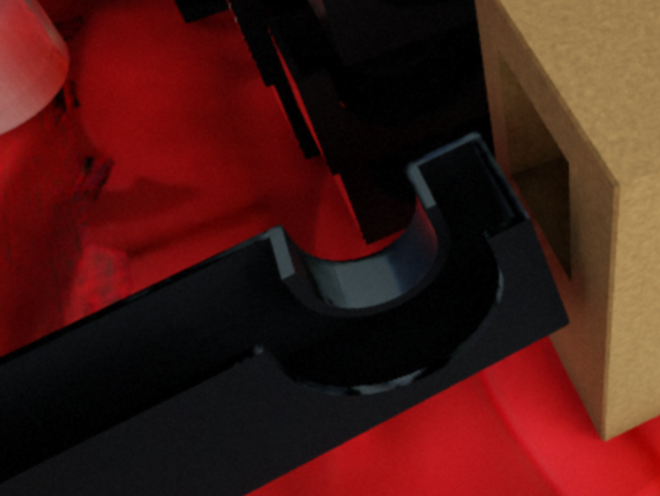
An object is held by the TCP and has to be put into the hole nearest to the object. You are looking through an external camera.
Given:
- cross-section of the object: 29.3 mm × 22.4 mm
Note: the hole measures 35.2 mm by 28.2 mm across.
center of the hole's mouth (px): (535, 170)
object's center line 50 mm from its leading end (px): (243, 370)
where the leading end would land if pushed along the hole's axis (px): (560, 215)
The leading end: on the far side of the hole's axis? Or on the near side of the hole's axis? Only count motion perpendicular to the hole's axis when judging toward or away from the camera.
near side
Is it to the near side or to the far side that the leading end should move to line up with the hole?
far side
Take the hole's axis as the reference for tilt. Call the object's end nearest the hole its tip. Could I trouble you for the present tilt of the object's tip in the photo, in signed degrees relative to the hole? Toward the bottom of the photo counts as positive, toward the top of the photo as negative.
-5.3°
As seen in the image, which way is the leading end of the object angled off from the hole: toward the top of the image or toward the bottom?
top
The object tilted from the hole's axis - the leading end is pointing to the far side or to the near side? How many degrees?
near side, 6.2°
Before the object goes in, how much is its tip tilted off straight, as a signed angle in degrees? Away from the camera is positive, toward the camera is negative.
-6.2°
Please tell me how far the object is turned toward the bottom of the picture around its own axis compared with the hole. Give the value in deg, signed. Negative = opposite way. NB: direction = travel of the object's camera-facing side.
-8.5
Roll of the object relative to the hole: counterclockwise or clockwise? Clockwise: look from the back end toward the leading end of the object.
counterclockwise
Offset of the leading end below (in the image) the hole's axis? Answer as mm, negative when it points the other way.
8.8
